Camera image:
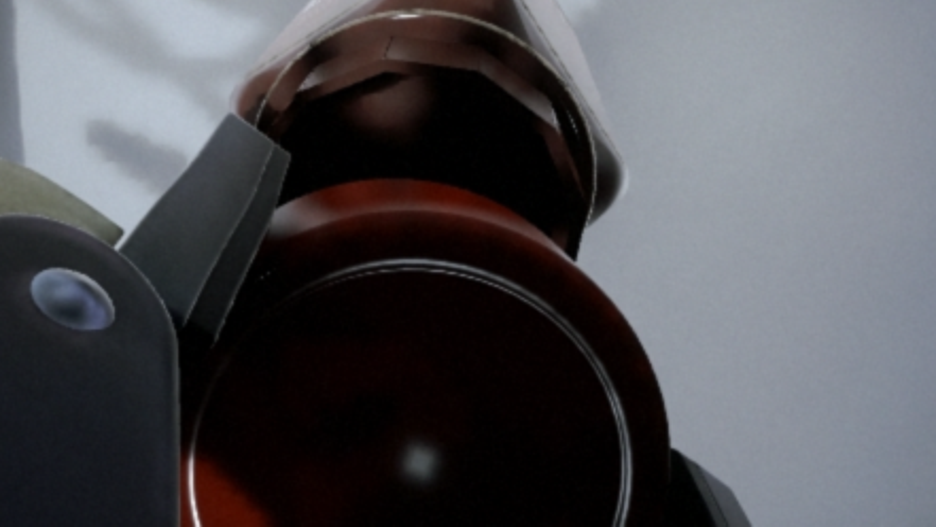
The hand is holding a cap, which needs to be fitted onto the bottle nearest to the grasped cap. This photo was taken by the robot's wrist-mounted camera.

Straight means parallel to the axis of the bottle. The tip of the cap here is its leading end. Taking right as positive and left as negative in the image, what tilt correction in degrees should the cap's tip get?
9.4°
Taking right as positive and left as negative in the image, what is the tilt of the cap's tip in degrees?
-9.4°
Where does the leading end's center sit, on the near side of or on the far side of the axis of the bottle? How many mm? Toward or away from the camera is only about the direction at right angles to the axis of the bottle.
far side, 10 mm
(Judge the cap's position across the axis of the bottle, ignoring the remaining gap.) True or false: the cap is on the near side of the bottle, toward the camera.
False
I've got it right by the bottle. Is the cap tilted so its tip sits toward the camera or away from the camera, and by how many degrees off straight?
Tip away from the camera, 15.4°
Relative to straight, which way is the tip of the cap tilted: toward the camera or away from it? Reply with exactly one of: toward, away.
away
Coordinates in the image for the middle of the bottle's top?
[407, 224]
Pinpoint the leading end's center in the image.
[389, 402]
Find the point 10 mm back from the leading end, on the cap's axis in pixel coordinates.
[401, 450]
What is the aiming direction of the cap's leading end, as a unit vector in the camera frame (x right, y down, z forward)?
[0.01, -0.12, 0.99]
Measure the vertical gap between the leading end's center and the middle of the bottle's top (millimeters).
18 mm
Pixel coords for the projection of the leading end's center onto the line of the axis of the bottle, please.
[392, 309]
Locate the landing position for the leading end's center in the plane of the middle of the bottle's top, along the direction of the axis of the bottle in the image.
[404, 306]
